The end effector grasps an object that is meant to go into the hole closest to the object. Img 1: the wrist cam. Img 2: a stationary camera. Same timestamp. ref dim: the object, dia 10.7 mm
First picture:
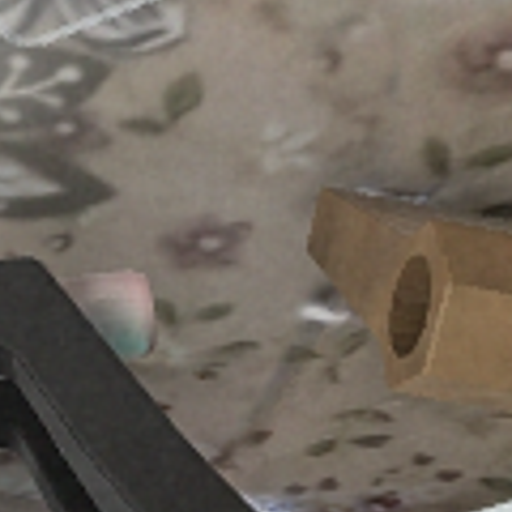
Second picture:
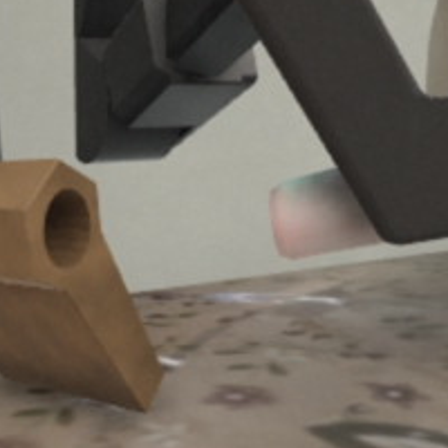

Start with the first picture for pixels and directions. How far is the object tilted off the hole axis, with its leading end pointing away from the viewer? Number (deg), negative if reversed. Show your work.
If it were straight, the object would be seen about 81° from end-on
It's seen about 81° from end-on
Its rear end leans 81 - 81 = 0°
Answer: 0
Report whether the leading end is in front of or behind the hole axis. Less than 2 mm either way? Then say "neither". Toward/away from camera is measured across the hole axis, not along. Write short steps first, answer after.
The first picture: leading end at x=148, y=312, hole at x=409, y=305
The second picture: leading end at x=277, y=224, hole at x=68, y=229
Let g be the gap along the axis, d the offset away from the first picture's camera, and s the offset downward in the first picture
s ≈ 6.5 mm
In the first picture it looks 29.5 mm out along the axis: 0.94 g + 0.34 d - 0.01 s = 29.5
In the second picture it looks -2.1 mm across the axis (down is positive): 0.5 d - 0.87 s = -2.1
Solving: g = 28.9 mm, d = 7.1 mm
Answer: behind
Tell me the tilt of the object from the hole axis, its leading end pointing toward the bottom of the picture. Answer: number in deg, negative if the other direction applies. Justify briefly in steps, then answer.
Leading end at x=148, y=312
10 mm back along its center line: x=66, y=323
If it were straight, that would be at x=66, y=297
The difference has a component of 24.9 px toward the bottom of the picture
At about 8.35 px/mm, that's 24.9 / 8.35 = 3.0 mm
Its rear end leans asin(3.0 / 10) = 17° that way, so its leading end points toward the top of the picture
Answer: -17
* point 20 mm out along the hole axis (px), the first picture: x=242, y=274
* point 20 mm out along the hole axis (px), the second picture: x=186, y=235
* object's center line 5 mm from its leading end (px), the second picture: x=316, y=215
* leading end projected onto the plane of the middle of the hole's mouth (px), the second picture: x=101, y=218
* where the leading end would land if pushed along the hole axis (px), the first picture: x=380, y=355
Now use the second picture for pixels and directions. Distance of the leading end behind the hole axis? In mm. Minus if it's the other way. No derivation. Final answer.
+9.4
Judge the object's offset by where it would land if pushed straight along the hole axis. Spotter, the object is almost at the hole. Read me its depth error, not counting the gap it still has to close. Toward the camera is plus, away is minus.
-9.4 mm
